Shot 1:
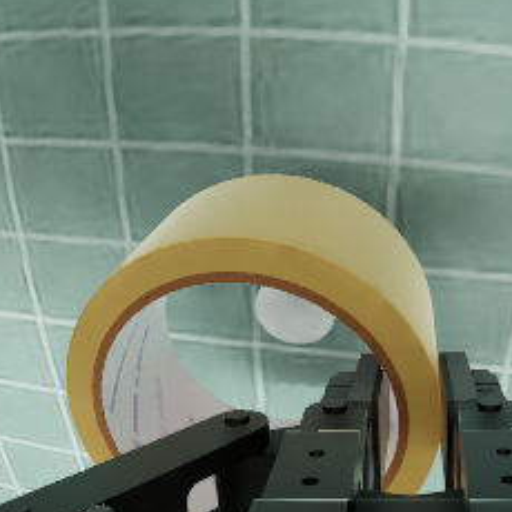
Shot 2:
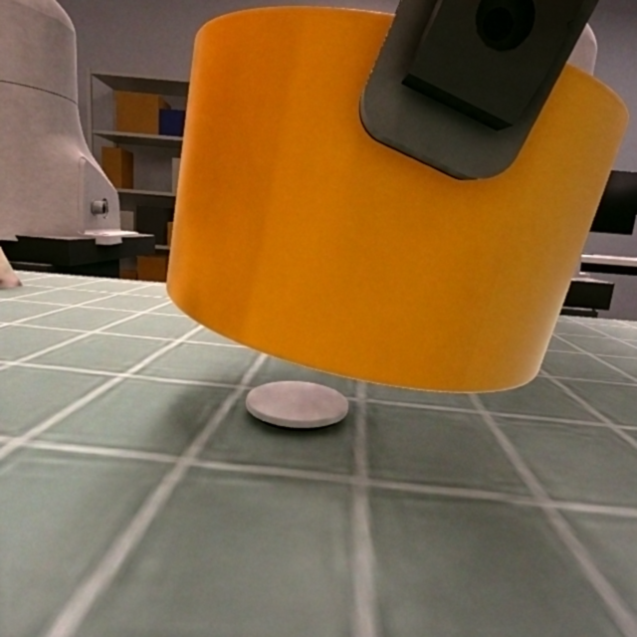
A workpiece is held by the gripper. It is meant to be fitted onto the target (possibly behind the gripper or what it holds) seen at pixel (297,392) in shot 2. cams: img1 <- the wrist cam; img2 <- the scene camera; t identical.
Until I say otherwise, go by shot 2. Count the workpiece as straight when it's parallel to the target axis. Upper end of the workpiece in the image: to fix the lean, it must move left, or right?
left

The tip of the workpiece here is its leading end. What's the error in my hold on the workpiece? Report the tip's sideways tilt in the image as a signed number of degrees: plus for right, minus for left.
-7.3°

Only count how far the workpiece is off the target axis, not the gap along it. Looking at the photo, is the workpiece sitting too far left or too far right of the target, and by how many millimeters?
Too far right, 13 mm

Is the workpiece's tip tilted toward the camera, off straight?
No.

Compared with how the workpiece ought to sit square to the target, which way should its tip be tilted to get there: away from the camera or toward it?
Toward it
